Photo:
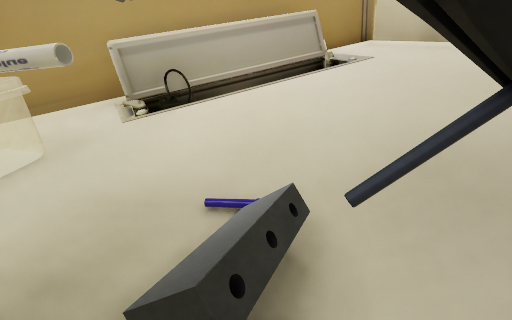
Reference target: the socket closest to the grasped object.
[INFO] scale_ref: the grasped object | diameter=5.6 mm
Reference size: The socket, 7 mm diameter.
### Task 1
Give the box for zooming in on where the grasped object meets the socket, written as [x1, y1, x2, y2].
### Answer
[230, 100, 450, 320]
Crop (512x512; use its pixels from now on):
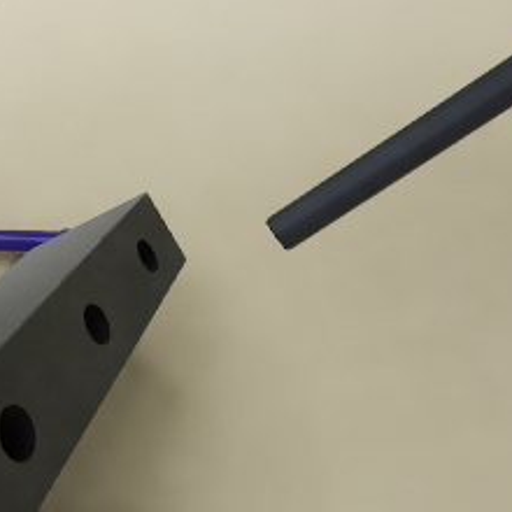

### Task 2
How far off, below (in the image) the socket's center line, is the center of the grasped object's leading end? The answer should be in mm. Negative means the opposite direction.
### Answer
-2.1

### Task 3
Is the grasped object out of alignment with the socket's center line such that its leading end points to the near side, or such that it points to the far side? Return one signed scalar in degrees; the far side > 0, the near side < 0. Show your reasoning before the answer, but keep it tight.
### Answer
If it were straight, the grasped object would be seen about 74° from end-on
It's seen about 84° from end-on
Its tail end leans 84 - 74 = 10° to the far side, so its leading end points to the near side
=> -10

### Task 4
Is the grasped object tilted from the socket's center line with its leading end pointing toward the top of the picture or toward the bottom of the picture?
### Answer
Down

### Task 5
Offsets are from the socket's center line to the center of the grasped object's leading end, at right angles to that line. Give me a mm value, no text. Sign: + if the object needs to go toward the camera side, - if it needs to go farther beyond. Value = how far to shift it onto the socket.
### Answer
3.3

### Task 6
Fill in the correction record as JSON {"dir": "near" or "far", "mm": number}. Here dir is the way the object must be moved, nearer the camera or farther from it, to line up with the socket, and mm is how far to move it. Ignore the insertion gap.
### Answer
{"dir": "near", "mm": 3.3}
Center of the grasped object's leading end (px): (276, 235)
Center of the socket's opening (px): (97, 324)
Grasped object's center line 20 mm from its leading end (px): (397, 155)
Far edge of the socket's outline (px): (107, 319)
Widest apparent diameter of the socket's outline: 44 px
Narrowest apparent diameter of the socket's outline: 23 px
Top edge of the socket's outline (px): (89, 303)
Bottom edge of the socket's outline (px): (105, 344)
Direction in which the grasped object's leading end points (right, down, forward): [-0.76, 0.59, 0.27]
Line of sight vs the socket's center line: 58 degrees
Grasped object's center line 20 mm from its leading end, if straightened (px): (413, 178)
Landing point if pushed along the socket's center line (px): (102, 308)
